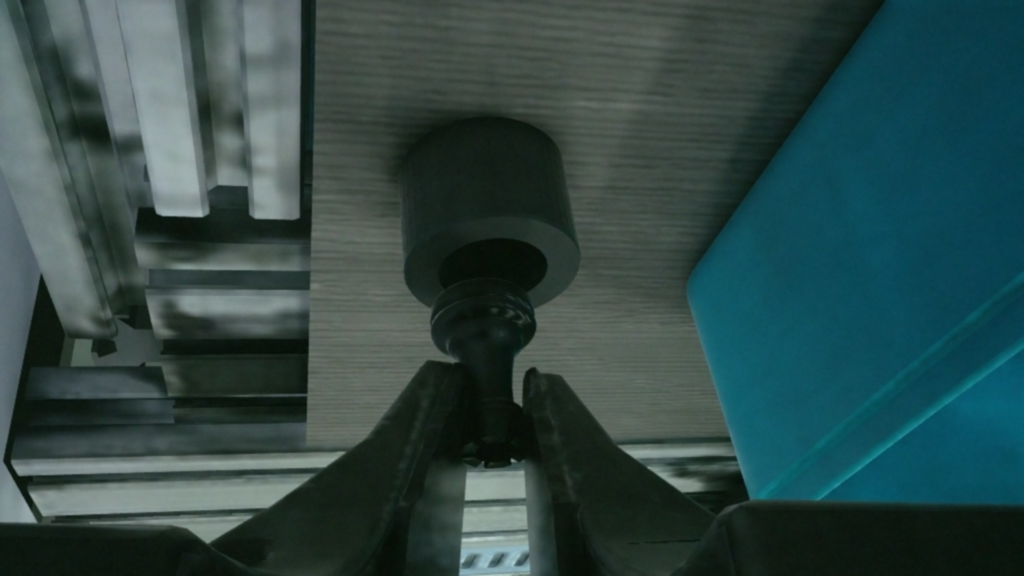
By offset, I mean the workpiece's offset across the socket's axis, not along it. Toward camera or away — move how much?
1 mm away from the camera.
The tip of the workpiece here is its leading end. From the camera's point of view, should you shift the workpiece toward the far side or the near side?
The far side
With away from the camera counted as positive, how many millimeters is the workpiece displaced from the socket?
-1 mm
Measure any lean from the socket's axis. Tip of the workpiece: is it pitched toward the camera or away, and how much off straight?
Away, 3°
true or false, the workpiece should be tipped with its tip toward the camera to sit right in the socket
true
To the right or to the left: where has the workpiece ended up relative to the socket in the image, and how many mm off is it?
To the left, 3 mm
